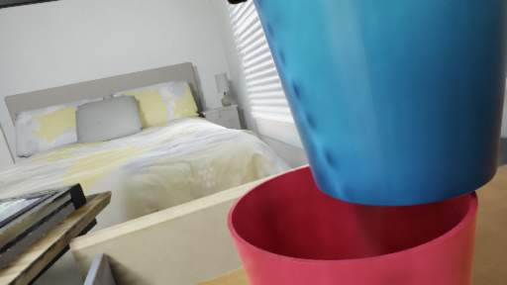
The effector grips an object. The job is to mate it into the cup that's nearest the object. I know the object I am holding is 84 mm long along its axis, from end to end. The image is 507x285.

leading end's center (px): (395, 170)
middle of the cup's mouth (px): (338, 194)
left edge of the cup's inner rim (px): (237, 202)
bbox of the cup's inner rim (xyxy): [231, 159, 470, 260]
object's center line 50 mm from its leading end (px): (374, 24)
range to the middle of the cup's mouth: 11.0 cm
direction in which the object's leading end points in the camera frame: [0.23, 0.95, 0.20]
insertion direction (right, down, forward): [0.21, 0.96, 0.19]
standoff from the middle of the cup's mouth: 2.2 mm
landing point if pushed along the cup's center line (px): (396, 176)
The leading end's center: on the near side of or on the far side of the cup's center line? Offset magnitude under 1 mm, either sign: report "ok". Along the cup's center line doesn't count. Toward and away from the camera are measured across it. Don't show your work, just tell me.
far side
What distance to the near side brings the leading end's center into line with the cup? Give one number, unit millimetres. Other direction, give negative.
12.2
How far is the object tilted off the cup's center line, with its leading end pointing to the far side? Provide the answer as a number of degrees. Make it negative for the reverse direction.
1
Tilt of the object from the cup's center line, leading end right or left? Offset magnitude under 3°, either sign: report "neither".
neither
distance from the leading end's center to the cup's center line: 23.1 mm
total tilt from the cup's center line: 1°
